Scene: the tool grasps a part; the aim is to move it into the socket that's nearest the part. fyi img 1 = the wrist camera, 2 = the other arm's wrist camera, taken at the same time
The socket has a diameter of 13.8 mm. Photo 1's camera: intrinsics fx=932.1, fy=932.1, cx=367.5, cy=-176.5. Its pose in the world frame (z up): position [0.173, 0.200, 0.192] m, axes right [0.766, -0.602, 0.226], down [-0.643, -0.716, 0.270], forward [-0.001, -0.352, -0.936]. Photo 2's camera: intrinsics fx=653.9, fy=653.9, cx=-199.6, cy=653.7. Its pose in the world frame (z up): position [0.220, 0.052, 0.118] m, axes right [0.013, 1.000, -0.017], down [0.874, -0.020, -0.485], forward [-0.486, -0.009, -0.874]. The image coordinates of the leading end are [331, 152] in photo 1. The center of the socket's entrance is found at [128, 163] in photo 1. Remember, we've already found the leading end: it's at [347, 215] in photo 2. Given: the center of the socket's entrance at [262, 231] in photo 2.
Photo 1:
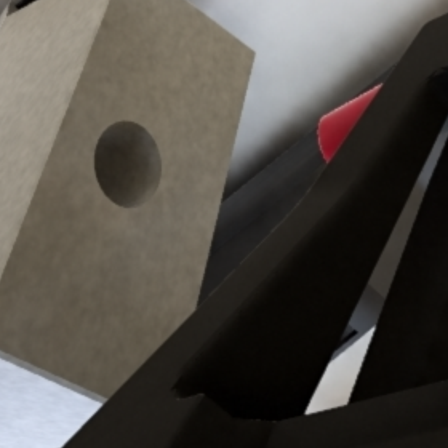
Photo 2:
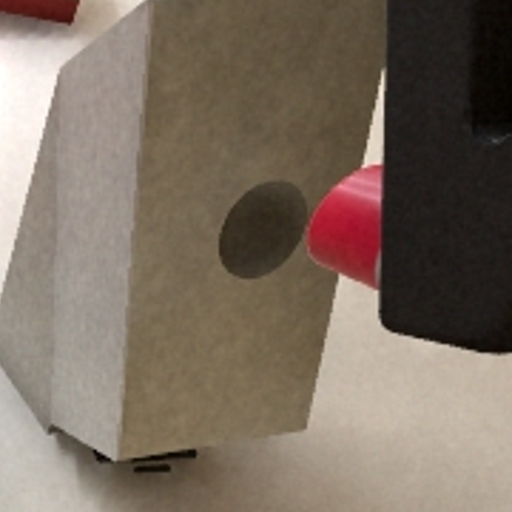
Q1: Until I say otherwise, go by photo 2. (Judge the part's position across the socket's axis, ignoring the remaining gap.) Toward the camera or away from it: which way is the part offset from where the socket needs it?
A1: Toward
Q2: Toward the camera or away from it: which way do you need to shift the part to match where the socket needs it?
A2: Away
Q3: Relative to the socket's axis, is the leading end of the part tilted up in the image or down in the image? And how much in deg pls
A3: up, 13°
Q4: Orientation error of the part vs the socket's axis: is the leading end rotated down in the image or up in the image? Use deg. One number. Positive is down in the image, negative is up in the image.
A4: -13
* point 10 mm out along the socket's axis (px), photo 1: [169, 148]
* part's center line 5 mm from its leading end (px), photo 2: [373, 224]
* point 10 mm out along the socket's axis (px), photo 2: [302, 227]
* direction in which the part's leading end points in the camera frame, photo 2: [0.00, -0.69, 0.73]
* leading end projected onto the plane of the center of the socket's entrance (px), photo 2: [195, 231]
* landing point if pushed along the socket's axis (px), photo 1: [174, 203]
